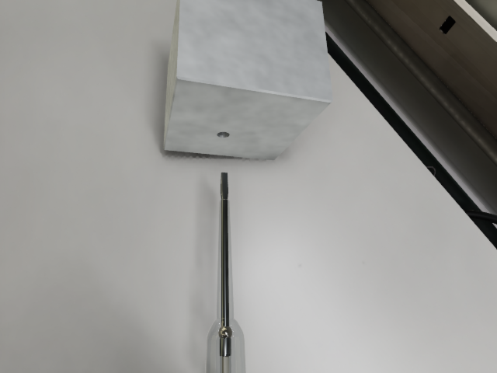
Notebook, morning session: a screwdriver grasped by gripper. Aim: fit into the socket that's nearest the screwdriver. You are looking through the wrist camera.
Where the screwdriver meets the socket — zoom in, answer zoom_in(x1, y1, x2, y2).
zoom_in(140, 110, 300, 270)
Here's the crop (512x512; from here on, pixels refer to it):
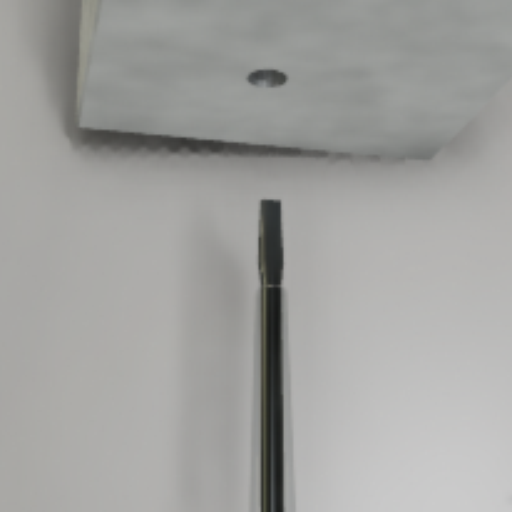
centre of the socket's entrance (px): (267, 78)
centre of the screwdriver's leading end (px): (270, 200)
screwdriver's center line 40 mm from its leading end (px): (272, 489)
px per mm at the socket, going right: 6.9
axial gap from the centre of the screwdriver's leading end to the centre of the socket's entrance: 19.3 mm
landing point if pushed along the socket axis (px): (269, 73)
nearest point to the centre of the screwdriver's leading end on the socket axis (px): (267, 204)
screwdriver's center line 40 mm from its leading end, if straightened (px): (271, 496)

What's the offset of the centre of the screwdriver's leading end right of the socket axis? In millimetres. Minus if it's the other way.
0.4

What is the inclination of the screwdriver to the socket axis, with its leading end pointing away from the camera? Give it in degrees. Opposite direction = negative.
7.5
